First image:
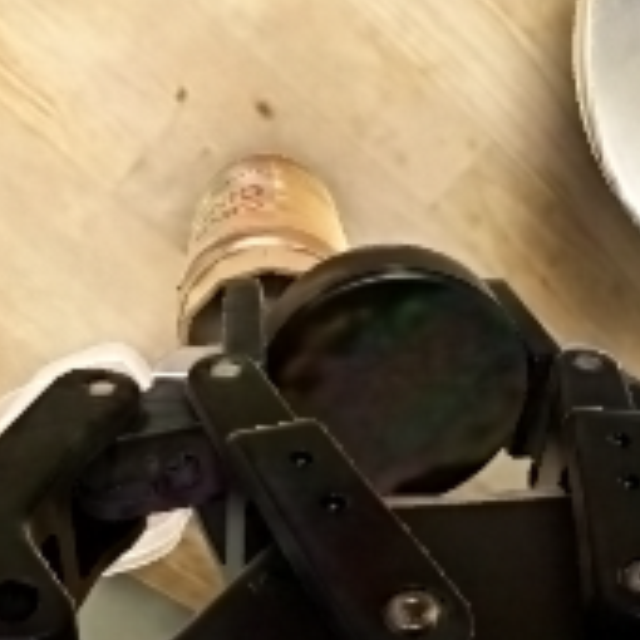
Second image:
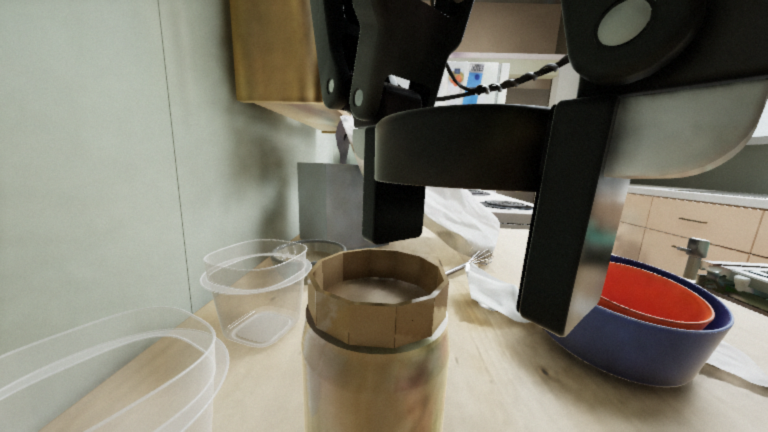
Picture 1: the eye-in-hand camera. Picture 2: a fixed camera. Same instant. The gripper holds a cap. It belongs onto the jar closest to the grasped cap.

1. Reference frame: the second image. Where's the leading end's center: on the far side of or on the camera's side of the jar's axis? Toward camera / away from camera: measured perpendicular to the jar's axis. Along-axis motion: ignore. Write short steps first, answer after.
The second image: leading end at (466, 185), jar at (379, 270)
The first image: leading end at (384, 361), jar at (273, 352)
Let g be the gap along the axis, d the offset away from the second image's camera, and s the offset to the right in the second image
s ≈ 22.7 mm
In the second image it looks 22.2 mm out along the axis: 0.92 g + 0.39 d - 0.06 s = 22.2
In the first image it looks 3.6 mm out along the axis: 0.47 g - 0.69 d - 0.54 s = 3.6
Solving: g = 27.4 mm, d = -4.3 mm
So: Camera's side
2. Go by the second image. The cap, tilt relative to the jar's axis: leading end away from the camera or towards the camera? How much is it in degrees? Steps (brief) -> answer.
Leading end at (466, 185)
10 mm back along its center line: (469, 145)
If it were straight, that would be at (470, 145)
The difference has a component of 0.0 px away from the camera
At about 0.74 px/mm, that's 0.0 / 0.74 = 0.0 mm
Its back end leans asin(0.0 / 10) = 0° that way
So: 0°
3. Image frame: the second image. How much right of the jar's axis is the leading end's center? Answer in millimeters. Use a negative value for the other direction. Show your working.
Leading end at (466, 185), jar at (379, 270)
Gap along the axis ≈ 27.5 mm
Pushed straight on, it lands at (456, 283)
Its miss has a component of 77.5 px right
Scale that way ≈ 3.41 px/mm
Offset = 77.5 / 3.41 = 22.7 mm
So: 22.7
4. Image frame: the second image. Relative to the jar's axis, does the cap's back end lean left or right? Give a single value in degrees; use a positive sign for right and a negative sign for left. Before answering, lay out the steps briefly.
Leading end at (466, 185)
10 mm back along its center line: (469, 145)
If it were straight, that would be at (470, 145)
The difference has a component of 0.5 px left
At about 4.09 px/mm, that's 0.5 / 4.09 = 0.1 mm
Its back end leans asin(0.1 / 10) = 1° that way, so its leading end points right
So: -1
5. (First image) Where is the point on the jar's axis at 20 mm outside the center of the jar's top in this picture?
(277, 399)
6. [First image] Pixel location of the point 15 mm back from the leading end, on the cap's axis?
(397, 403)
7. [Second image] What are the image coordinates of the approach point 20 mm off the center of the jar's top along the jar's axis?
(381, 206)
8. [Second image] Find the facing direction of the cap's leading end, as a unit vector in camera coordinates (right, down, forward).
[-0.02, 0.98, 0.19]
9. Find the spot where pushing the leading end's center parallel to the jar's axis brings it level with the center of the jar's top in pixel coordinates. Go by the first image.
(363, 301)
